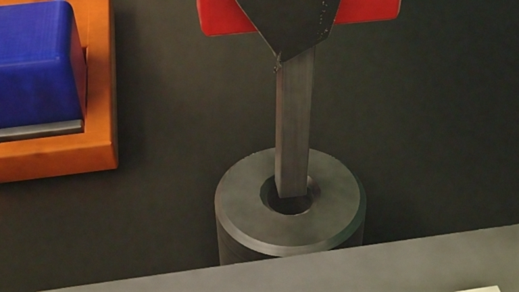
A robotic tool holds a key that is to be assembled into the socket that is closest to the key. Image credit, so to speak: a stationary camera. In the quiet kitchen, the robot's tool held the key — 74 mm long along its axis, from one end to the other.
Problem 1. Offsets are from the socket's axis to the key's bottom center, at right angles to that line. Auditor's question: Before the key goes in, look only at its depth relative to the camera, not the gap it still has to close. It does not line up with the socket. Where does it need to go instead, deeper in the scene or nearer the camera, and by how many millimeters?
Nearer the camera, 1 mm

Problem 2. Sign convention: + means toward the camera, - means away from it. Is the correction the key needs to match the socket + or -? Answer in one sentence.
The correction is +.
